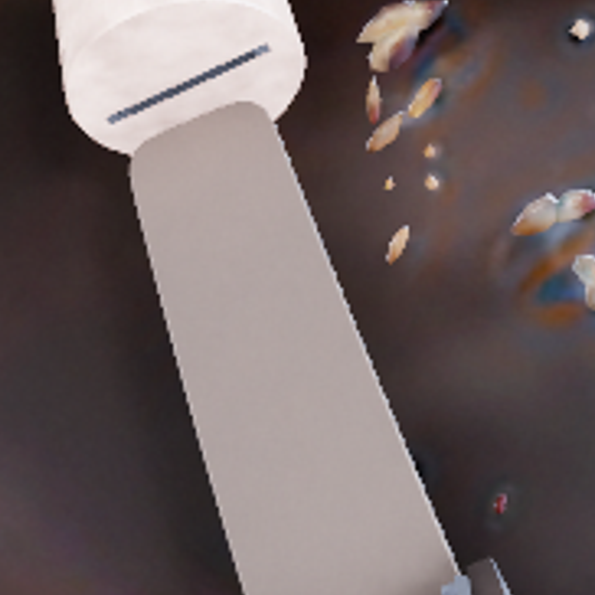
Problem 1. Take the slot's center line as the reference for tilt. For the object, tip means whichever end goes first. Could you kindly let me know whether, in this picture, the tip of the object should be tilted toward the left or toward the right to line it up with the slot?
The tip should be tilted toward the right.
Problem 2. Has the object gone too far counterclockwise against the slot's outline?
No
